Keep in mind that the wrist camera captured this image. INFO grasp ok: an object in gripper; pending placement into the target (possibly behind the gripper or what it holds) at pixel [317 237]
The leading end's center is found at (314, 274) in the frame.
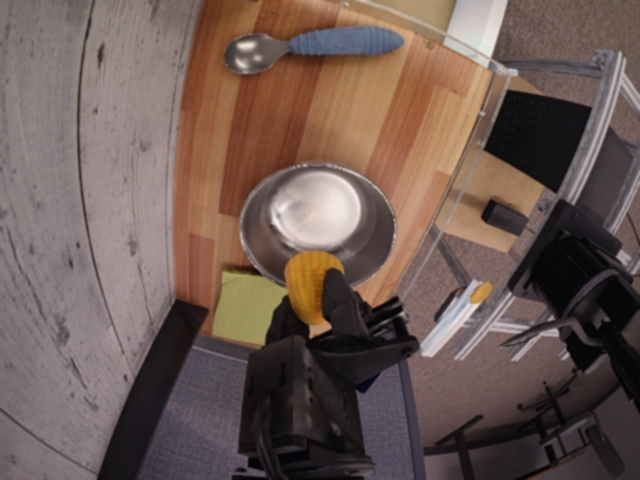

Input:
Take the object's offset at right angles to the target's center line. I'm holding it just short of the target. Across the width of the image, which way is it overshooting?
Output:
To the left.
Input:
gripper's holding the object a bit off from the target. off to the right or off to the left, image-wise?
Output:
to the left
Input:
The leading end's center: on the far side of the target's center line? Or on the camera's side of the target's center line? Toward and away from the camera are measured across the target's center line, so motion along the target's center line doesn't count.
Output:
Far side
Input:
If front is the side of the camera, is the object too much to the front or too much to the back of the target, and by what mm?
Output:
Too much to the back, 12 mm.
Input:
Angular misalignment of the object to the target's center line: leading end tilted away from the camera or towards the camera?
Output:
Towards
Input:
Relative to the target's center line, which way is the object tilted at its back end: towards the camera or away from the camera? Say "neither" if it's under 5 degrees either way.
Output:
neither
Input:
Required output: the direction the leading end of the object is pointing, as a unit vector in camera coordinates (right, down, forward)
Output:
[-0.02, -0.57, 0.82]
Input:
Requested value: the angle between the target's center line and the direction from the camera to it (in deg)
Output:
31
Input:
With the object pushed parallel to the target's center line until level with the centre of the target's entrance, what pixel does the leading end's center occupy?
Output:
(315, 251)
